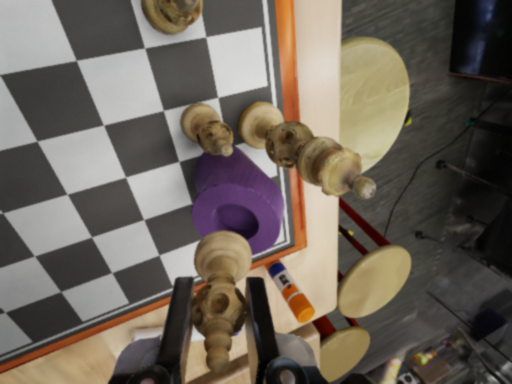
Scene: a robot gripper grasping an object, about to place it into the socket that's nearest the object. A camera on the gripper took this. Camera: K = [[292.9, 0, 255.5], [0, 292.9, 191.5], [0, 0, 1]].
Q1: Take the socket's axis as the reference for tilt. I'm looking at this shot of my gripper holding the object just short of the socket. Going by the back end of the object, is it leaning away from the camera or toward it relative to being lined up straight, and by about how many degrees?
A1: Toward the camera, 20°
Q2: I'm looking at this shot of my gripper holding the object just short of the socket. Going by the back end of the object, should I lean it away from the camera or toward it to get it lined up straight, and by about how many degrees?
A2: Away from the camera, 20°
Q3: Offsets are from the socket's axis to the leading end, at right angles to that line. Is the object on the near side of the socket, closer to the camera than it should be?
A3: Yes
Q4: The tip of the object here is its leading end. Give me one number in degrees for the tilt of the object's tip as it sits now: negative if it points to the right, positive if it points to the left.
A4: +9°
